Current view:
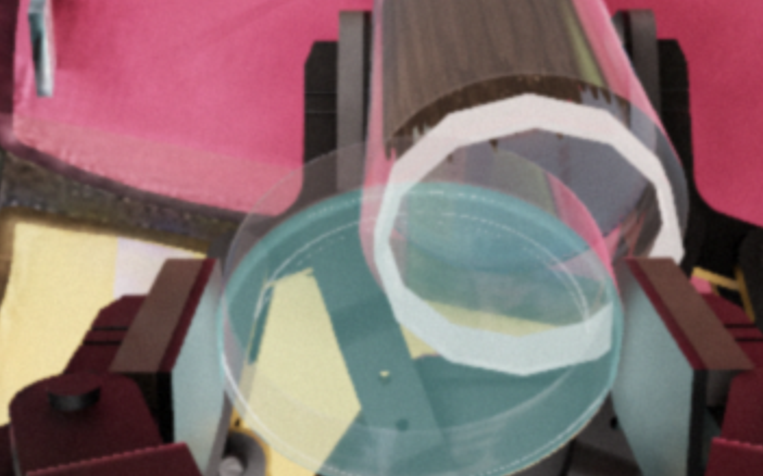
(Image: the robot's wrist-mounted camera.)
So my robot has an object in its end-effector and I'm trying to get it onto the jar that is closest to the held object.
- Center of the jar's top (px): (529, 255)
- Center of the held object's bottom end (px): (417, 295)
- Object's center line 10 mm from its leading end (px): (419, 345)
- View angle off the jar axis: 35°
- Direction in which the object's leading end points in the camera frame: [-0.02, -0.52, 0.86]
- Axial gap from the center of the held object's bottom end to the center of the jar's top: 16.9 mm
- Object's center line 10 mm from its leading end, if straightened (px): (419, 341)
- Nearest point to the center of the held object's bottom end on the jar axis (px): (542, 323)
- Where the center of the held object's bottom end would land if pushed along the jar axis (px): (414, 229)

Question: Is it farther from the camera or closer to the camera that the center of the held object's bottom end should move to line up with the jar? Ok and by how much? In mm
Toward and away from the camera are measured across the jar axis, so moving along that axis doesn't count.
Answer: 7.4 mm farther

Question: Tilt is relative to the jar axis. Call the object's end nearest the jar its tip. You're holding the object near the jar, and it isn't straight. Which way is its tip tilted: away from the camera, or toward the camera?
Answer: toward
